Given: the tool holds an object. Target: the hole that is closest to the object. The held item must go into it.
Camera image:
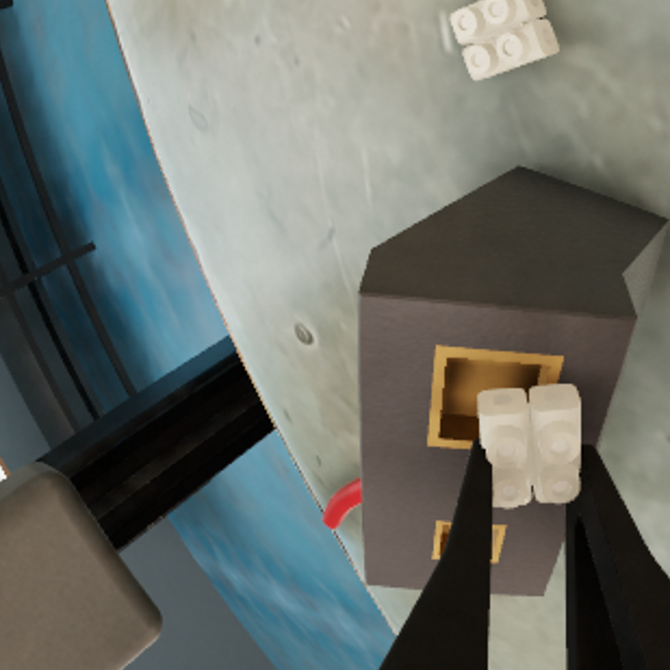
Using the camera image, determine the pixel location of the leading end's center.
(528, 432)
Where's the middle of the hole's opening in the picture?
(491, 404)
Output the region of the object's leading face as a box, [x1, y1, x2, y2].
[478, 382, 573, 478]
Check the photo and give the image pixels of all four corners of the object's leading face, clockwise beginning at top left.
(478, 390), (573, 382), (573, 470), (485, 478)
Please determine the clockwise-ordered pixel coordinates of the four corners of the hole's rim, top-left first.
(446, 356), (550, 365), (531, 445), (438, 438)
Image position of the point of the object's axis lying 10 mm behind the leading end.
(532, 459)
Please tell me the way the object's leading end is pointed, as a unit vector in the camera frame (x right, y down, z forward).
[-0.04, -0.36, 0.93]
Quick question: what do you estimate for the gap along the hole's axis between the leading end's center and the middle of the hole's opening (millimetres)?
5
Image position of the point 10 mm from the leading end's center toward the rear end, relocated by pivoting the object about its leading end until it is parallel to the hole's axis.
(530, 466)
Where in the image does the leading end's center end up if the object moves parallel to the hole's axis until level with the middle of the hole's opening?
(527, 418)
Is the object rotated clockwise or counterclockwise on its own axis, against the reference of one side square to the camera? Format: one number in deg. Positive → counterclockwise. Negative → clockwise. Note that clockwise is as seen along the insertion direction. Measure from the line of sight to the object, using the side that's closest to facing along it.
-6
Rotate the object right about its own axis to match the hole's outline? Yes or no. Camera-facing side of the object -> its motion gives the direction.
Yes
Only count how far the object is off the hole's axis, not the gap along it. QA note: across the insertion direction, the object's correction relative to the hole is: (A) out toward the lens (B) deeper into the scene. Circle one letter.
A
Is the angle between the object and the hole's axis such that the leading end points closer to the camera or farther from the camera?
Farther
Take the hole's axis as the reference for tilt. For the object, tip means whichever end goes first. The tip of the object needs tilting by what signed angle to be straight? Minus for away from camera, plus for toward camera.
+12°
